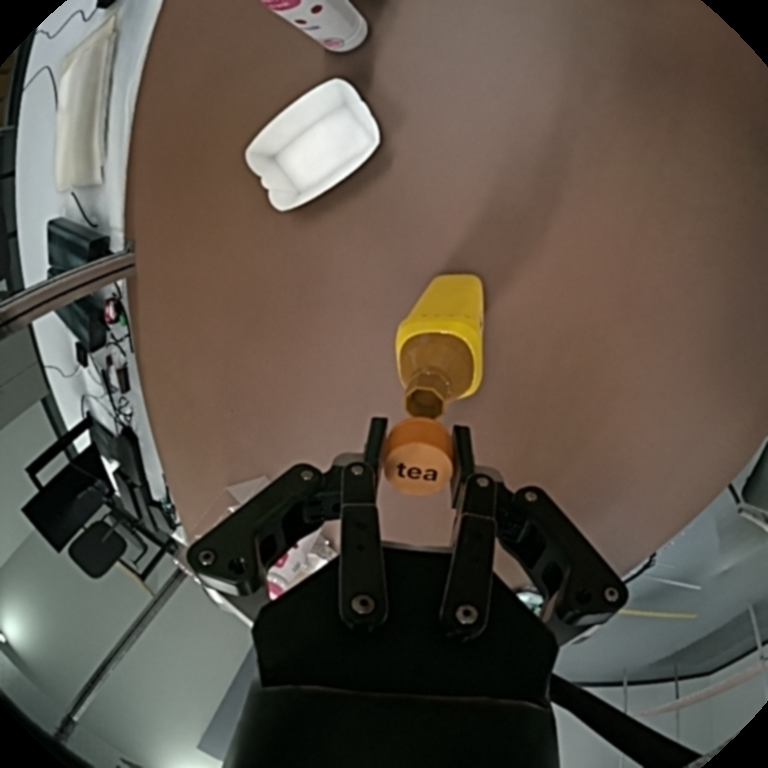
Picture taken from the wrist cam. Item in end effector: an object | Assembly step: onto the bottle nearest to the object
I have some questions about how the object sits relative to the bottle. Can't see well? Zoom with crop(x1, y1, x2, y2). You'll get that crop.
crop(360, 320, 510, 470)
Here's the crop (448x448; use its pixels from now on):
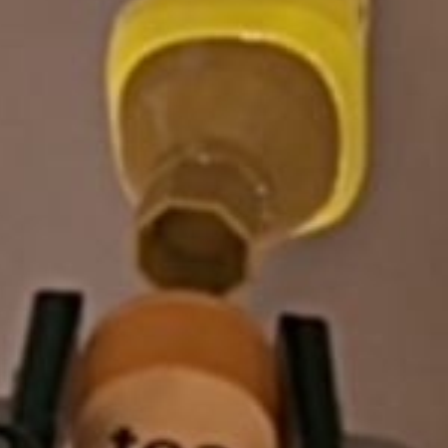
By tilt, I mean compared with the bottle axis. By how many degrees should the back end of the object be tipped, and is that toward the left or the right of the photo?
9°, toward the left.
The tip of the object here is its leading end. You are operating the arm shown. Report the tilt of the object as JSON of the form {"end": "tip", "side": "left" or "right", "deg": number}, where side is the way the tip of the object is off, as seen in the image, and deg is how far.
{"end": "tip", "side": "left", "deg": 9}
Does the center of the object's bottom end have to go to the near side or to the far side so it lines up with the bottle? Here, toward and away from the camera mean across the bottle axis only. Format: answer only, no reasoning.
Far side
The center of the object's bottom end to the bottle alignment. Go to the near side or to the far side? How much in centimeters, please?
0.32 cm to the far side
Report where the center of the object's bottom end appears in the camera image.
(177, 366)
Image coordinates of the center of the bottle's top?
(192, 255)
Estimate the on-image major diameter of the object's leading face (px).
192
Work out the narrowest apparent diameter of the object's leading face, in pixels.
152
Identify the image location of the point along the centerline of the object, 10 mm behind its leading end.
(175, 405)
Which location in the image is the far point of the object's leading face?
(155, 436)
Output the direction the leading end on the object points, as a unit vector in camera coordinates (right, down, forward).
[0.11, -0.46, 0.88]
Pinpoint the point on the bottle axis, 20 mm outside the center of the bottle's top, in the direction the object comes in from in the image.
(171, 317)
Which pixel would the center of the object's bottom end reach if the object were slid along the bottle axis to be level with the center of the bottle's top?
(213, 247)
